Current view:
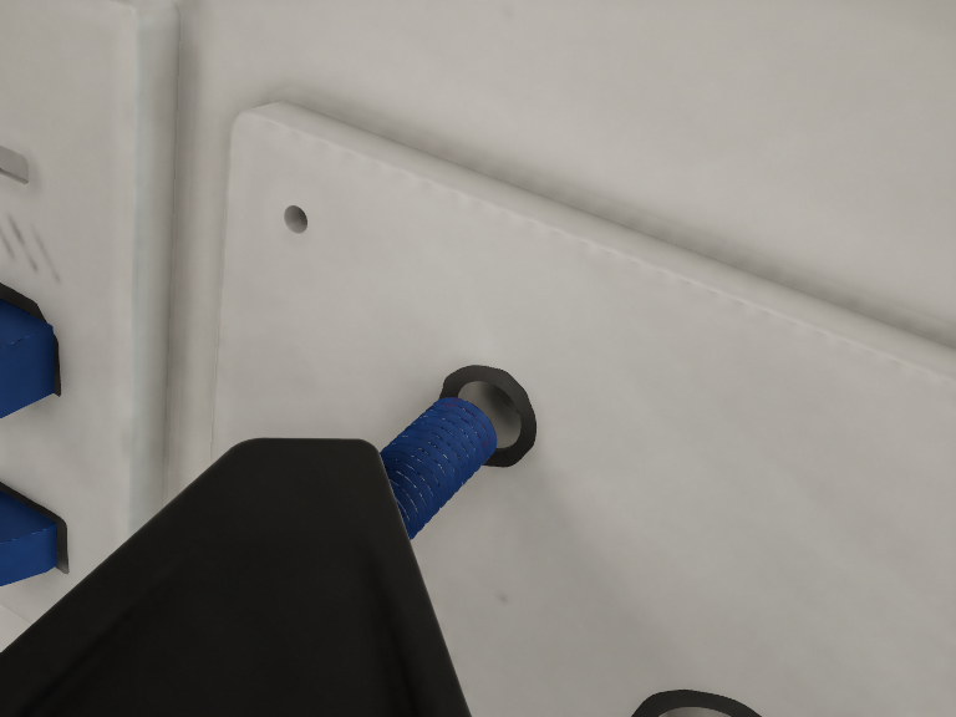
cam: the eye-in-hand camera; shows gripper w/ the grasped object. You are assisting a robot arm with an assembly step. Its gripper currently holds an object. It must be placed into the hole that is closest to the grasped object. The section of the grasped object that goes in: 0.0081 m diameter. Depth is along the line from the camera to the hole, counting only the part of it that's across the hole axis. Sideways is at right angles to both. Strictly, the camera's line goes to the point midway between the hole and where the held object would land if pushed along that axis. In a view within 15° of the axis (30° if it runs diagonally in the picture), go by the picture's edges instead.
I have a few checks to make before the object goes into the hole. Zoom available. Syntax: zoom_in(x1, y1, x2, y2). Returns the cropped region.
zoom_in(350, 310, 610, 570)
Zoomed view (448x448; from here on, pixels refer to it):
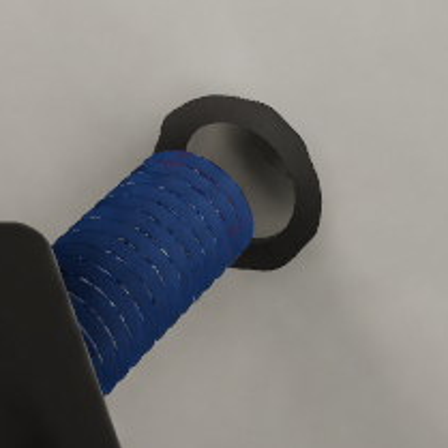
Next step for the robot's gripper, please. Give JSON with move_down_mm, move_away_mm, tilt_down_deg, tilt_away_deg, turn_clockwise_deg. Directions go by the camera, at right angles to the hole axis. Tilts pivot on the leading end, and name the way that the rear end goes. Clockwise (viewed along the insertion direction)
{"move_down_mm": 0.6, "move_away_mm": 4.5, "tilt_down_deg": -2, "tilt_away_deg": -7, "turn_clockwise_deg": 0}
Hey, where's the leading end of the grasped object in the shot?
[195, 205]
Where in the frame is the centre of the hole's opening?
[234, 184]
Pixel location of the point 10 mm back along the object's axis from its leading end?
[99, 296]
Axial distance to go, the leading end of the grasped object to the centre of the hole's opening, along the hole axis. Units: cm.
0.99 cm
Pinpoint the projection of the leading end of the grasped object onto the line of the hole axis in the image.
[160, 250]
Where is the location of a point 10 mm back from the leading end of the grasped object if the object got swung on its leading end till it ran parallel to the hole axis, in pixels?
[108, 281]
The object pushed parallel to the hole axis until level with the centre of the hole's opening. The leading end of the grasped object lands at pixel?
[269, 141]
